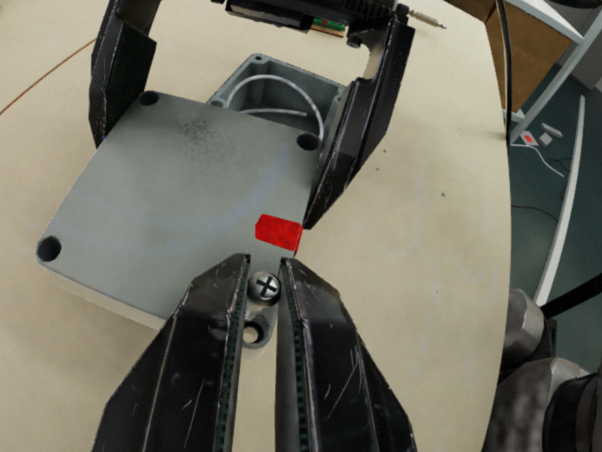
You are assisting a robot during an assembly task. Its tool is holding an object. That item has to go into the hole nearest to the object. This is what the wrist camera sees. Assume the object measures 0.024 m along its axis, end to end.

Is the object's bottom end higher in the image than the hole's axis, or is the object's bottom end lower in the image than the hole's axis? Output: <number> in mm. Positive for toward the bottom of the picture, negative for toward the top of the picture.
-3.0

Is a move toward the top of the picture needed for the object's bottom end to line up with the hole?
no

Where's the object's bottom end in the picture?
(246, 314)

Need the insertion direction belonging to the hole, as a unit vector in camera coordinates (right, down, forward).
[-0.16, 0.53, 0.83]

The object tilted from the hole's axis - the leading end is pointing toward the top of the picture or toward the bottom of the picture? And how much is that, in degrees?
up, 1°

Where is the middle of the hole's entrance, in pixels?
(252, 327)

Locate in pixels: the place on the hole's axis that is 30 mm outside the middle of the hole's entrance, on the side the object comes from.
(270, 290)

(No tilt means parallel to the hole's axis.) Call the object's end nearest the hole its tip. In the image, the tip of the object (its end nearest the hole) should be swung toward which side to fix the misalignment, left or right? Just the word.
right

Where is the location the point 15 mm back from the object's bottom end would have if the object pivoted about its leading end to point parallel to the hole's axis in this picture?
(252, 297)

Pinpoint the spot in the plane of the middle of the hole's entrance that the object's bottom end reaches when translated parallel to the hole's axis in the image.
(245, 316)

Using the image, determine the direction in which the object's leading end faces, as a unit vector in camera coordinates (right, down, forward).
[-0.23, 0.50, 0.83]

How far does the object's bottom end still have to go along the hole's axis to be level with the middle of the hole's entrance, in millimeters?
Unclear from nearly end-on: roughly 0 to 11 mm. A side view would settle it.

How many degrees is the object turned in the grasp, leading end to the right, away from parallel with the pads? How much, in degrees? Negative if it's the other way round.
-9

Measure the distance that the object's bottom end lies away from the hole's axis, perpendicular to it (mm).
3.5 mm
